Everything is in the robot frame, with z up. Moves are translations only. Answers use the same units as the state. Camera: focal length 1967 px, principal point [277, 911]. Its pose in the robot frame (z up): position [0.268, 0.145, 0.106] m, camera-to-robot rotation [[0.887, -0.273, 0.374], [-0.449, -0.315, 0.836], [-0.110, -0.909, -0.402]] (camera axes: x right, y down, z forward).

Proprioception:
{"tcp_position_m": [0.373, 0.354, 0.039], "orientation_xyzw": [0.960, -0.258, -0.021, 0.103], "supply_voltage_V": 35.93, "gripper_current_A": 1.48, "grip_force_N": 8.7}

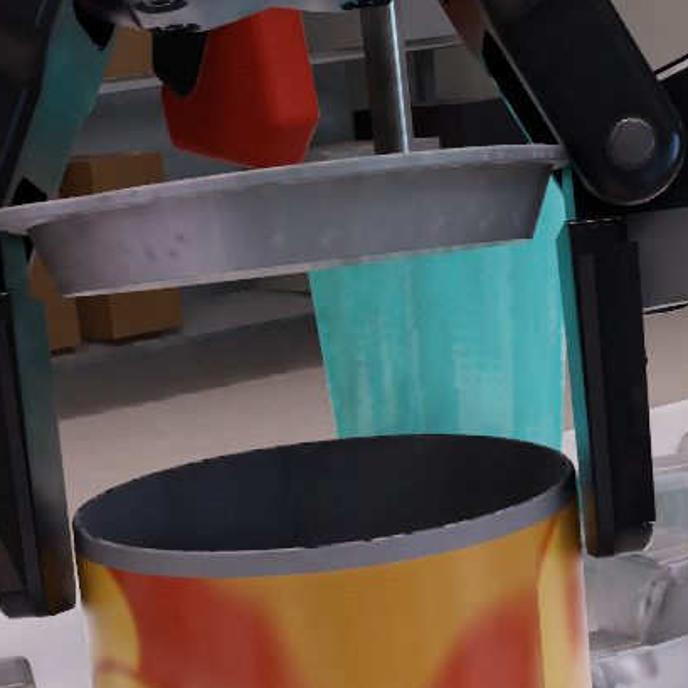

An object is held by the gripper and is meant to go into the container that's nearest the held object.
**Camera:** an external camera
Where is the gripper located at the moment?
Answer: [0.373, 0.354, 0.039]
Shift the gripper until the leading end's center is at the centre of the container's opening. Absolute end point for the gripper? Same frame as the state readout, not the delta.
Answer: [0.374, 0.355, 0.013]
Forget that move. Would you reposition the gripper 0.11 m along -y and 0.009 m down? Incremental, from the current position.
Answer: [0.000, -0.110, -0.009]
